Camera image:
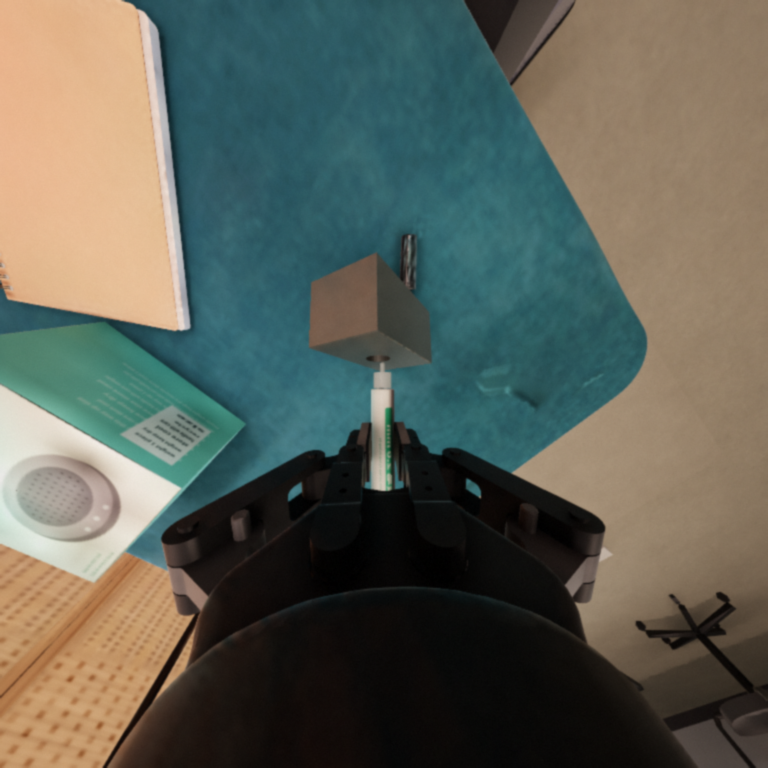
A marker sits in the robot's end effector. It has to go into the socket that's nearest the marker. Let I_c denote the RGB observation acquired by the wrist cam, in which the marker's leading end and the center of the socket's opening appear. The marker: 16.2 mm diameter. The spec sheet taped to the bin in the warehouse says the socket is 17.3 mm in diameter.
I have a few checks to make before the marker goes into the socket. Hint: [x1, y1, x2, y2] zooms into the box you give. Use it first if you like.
[330, 350, 440, 460]
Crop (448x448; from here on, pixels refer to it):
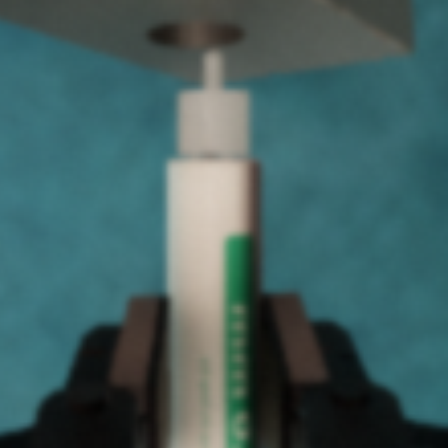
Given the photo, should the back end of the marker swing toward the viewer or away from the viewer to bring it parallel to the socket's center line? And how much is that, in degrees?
6° toward
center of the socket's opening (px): [196, 35]
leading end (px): [213, 49]
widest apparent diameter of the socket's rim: 99 px
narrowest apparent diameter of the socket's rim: 26 px
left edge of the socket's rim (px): [146, 36]
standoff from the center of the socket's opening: 3.2 mm
